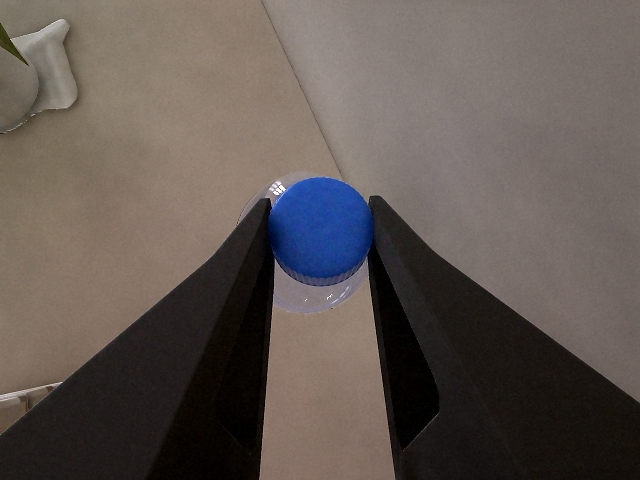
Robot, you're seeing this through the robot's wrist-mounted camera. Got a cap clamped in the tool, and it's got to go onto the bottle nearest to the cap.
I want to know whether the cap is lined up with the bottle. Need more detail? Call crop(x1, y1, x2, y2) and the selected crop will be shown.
crop(140, 120, 400, 380)
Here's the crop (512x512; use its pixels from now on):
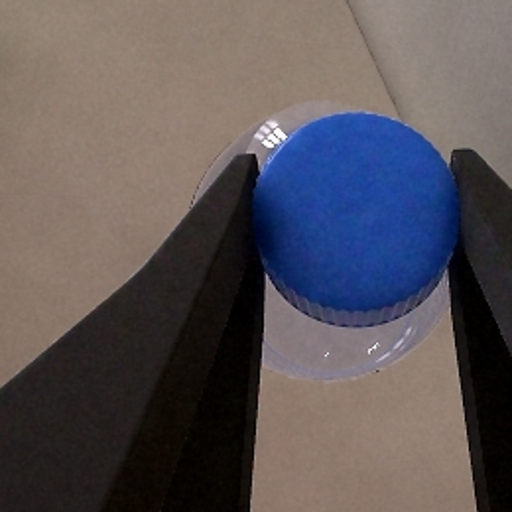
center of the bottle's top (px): [320, 173]
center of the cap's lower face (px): [355, 231]
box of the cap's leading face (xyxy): [258, 141, 452, 328]
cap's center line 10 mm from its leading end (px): [356, 211]
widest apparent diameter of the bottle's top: 156 px
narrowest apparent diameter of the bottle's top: 147 px
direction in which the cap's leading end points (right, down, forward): [-0.01, 0.27, 0.96]
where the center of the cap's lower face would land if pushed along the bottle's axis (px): [354, 239]
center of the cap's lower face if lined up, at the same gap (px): [319, 161]
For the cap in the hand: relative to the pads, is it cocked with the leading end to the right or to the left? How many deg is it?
0 deg
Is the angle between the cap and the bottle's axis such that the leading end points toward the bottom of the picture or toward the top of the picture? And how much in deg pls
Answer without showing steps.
down, 3 deg
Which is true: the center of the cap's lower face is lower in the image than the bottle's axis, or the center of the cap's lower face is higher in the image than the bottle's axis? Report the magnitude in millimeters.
lower, 11 mm
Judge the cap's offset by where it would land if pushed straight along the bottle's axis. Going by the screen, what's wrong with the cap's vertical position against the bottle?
It's low
